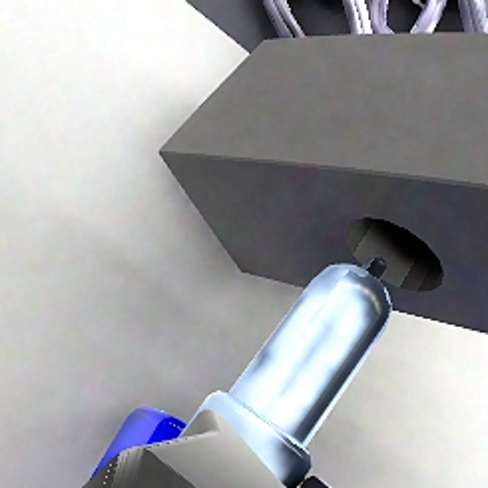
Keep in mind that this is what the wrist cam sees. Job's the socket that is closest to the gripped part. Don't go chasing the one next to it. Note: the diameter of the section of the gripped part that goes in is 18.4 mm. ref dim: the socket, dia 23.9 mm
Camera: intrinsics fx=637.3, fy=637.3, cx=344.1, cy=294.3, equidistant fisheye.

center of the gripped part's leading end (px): [381, 258]
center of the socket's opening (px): [393, 256]
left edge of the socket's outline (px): [345, 227]
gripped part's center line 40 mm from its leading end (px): [270, 414]
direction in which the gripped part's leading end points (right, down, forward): [0.56, -0.78, 0.26]
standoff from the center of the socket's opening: 4 mm
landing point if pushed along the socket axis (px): [389, 245]
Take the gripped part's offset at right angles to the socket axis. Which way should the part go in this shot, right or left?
It should go right.
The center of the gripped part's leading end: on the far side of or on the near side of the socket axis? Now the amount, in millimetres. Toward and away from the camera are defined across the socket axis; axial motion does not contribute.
near side, 3 mm
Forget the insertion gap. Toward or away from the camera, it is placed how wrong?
Too much toward the camera
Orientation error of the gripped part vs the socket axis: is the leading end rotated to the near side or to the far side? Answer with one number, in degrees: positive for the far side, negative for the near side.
-10
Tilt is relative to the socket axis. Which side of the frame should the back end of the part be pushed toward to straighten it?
Right
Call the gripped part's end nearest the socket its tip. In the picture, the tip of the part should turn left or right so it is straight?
left
